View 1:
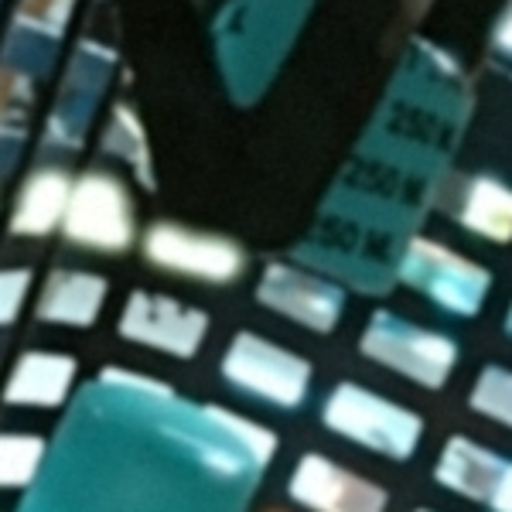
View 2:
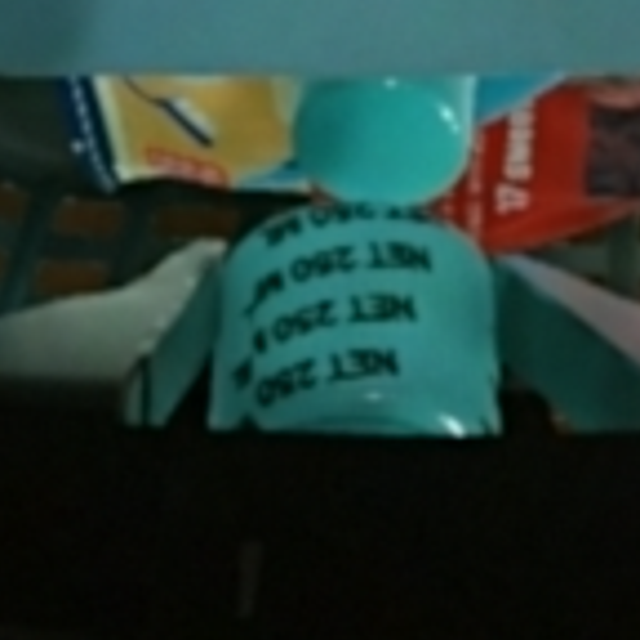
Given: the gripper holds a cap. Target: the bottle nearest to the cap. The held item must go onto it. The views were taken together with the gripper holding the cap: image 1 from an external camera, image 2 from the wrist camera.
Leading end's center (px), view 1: [259, 242]
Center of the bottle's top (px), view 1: [175, 421]
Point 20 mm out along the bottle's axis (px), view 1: [245, 273]
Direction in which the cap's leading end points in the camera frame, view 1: [-0.44, 0.90, -0.05]
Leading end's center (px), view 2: [356, 288]
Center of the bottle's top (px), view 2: [378, 149]
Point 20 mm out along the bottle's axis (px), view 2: [364, 262]
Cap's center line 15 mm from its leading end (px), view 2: [355, 387]
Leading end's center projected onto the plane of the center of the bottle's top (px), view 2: [373, 149]
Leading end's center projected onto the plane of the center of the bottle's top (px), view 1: [174, 422]

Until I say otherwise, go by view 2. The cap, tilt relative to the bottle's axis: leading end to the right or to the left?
Left

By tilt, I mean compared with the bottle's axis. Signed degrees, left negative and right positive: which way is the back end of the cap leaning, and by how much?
+5°
